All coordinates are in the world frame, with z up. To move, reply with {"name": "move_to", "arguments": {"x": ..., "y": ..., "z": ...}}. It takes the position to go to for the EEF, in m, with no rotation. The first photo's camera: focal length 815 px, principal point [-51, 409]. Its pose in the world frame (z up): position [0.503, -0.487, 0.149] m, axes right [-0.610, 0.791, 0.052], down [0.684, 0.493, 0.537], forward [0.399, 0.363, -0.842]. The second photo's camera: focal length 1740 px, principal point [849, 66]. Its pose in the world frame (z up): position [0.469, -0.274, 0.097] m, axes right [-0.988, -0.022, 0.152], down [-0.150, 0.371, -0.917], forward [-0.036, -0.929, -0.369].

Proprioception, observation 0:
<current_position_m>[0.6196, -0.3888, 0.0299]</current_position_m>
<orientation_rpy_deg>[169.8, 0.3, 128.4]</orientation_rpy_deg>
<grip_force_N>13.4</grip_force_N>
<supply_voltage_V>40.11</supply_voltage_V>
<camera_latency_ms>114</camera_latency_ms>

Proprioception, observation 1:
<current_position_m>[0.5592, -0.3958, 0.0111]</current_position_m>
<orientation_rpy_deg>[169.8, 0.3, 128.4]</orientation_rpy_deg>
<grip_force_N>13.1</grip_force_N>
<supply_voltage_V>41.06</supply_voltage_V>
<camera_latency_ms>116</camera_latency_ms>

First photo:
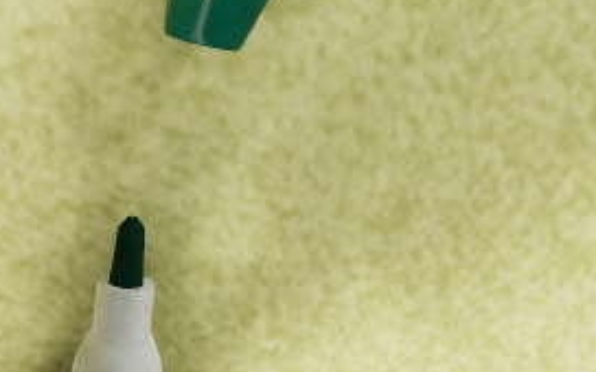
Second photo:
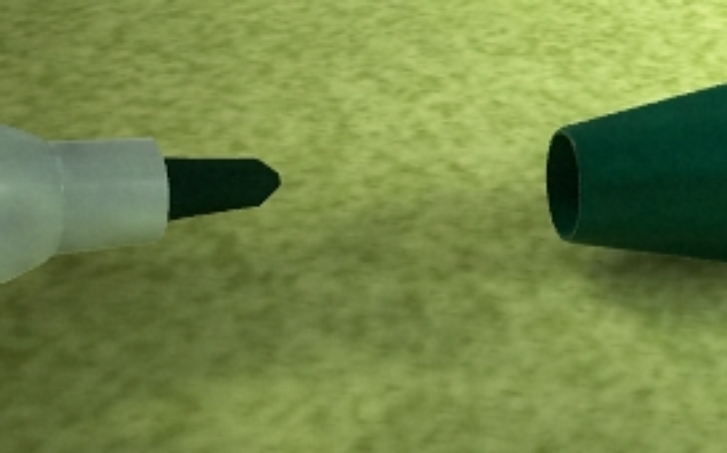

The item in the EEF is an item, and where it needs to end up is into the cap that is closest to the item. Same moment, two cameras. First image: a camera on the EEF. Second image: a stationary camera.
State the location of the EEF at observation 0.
[0.6196, -0.3888, 0.0299]
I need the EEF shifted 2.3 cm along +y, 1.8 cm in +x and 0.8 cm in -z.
{"name": "move_to", "arguments": {"x": 0.5772, "y": -0.3728, "z": 0.0031}}
